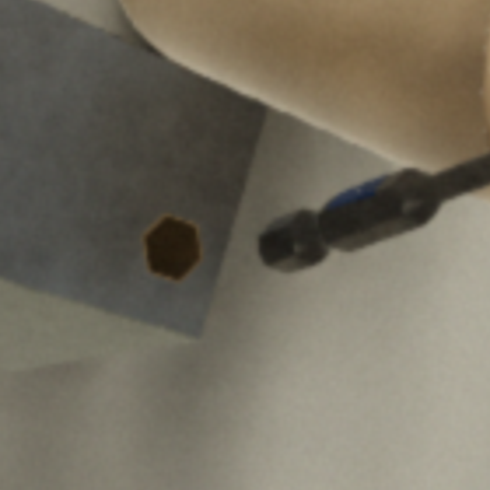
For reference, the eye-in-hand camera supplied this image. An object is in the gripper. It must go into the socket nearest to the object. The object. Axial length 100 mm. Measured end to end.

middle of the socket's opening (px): [173, 247]
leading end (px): [278, 248]
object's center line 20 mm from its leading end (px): [386, 207]
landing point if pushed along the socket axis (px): [205, 262]
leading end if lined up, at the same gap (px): [246, 232]
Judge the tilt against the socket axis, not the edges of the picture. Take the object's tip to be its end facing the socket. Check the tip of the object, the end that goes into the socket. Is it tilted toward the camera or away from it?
Away from it
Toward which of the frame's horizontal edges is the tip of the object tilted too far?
Toward the bottom edge
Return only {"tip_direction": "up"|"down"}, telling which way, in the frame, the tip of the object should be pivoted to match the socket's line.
{"tip_direction": "up"}
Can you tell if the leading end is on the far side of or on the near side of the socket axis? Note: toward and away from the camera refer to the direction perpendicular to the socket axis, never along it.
far side
